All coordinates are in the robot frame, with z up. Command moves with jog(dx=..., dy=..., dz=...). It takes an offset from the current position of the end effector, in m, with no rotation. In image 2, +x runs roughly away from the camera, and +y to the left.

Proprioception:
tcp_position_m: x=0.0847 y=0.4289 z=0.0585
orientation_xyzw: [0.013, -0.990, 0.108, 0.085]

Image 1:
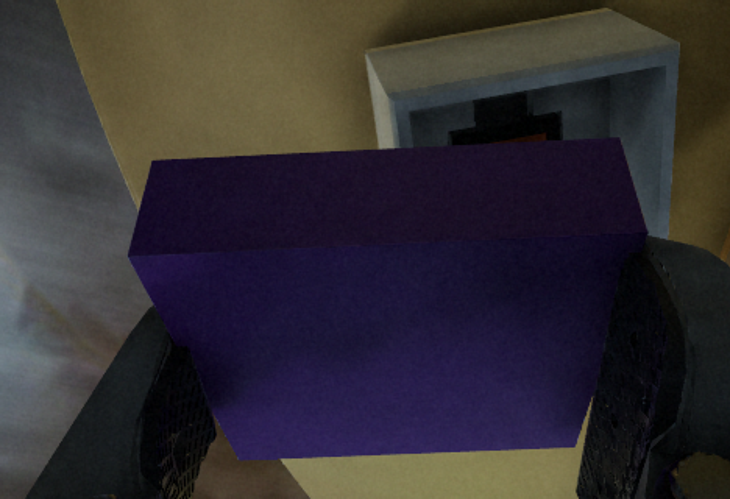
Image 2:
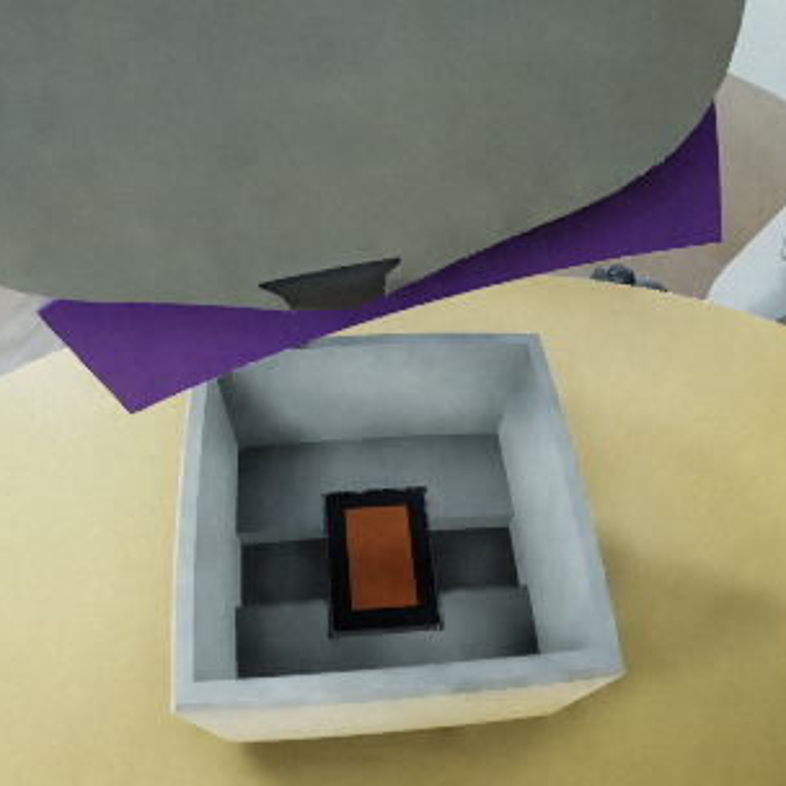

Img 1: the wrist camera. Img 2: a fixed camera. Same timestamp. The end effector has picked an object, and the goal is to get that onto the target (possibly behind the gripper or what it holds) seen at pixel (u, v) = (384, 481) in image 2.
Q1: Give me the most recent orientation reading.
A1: [0.013, -0.990, 0.108, 0.085]
